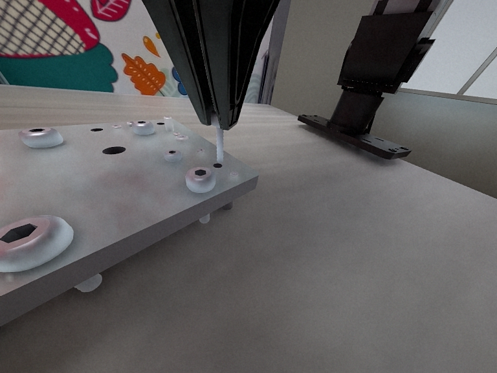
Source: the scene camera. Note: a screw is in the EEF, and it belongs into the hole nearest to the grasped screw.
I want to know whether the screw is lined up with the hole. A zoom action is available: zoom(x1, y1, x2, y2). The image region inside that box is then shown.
zoom(180, 90, 280, 190)
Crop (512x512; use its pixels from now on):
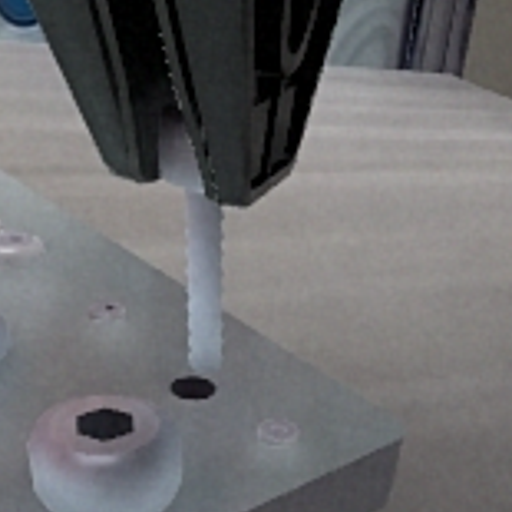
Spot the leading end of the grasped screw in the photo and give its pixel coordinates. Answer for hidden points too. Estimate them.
(205, 365)
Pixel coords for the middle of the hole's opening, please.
(193, 388)
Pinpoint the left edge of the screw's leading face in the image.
(188, 365)
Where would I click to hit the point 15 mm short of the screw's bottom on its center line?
(204, 226)
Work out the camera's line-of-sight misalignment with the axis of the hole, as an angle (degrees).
59 degrees
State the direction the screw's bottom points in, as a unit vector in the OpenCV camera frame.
[-0.11, 0.79, 0.60]
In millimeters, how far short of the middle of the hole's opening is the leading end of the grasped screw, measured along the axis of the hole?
1.9 mm
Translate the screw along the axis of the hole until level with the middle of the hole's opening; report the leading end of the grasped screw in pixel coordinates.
(205, 380)
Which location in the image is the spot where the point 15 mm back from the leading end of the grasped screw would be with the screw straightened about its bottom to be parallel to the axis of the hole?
(207, 227)
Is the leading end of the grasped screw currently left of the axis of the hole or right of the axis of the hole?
right
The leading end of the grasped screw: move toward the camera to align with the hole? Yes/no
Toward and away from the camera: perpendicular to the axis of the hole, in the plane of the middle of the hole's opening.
yes
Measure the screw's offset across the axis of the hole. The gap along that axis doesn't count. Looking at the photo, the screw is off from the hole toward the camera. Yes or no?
No
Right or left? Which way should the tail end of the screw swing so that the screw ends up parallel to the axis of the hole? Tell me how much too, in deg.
right, 1 degree
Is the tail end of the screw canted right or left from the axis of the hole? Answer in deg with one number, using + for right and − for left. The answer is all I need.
-1
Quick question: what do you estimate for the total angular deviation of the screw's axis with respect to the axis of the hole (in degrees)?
1 degree
